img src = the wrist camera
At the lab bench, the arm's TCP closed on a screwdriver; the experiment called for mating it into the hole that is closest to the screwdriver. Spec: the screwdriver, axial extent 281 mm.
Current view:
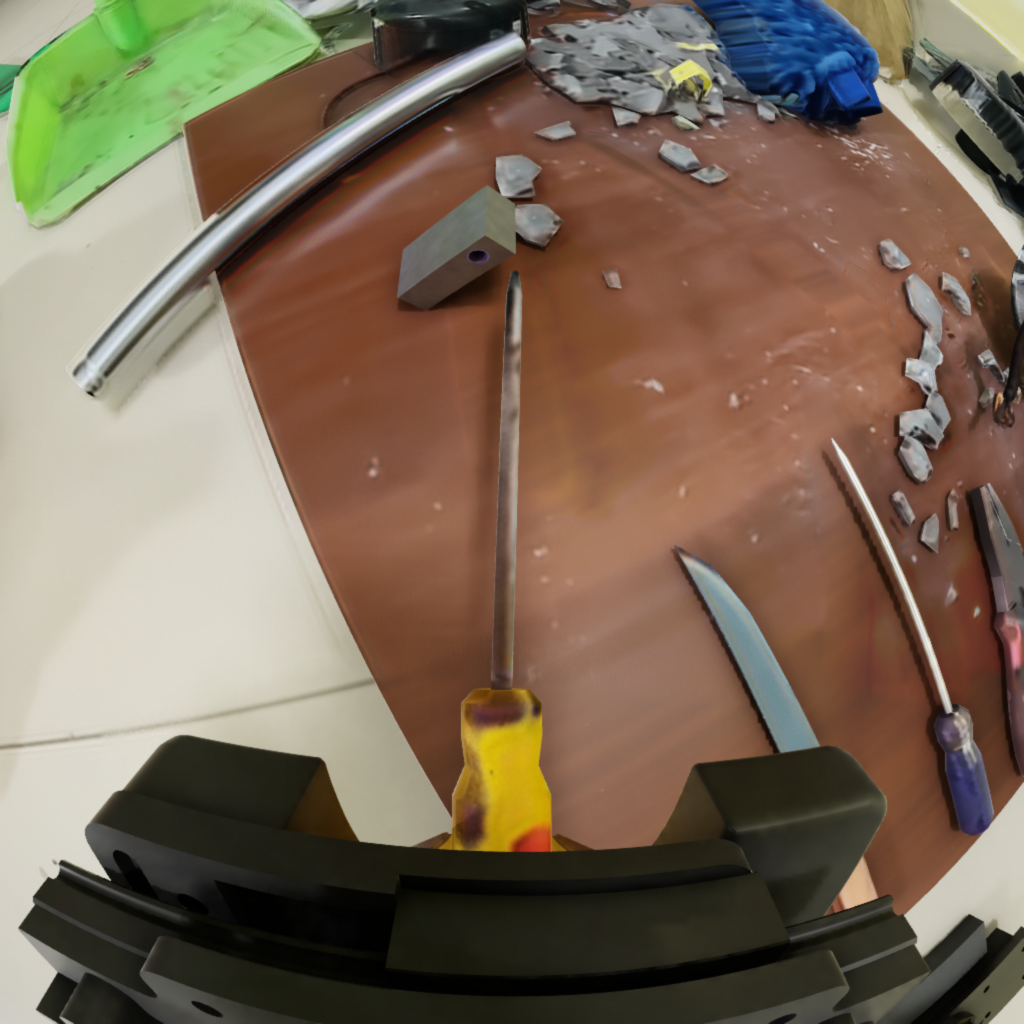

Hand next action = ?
Tilt the screwdriver's tail end 4 degrees away from the viewer, pivoting on its leading end. Move the screwdriver 15 mm to the left and 2 mm away from the viewer. Then push it straight in.

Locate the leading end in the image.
(514, 272)

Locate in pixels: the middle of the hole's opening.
(478, 256)

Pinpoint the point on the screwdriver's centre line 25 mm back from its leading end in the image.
(514, 322)

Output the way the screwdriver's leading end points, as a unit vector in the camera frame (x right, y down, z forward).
[0.00, -0.96, 0.28]

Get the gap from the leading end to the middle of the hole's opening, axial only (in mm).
10

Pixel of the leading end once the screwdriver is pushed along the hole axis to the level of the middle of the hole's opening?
(514, 253)

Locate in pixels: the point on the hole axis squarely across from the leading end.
(477, 276)

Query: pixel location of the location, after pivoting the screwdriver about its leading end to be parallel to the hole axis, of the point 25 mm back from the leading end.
(515, 325)
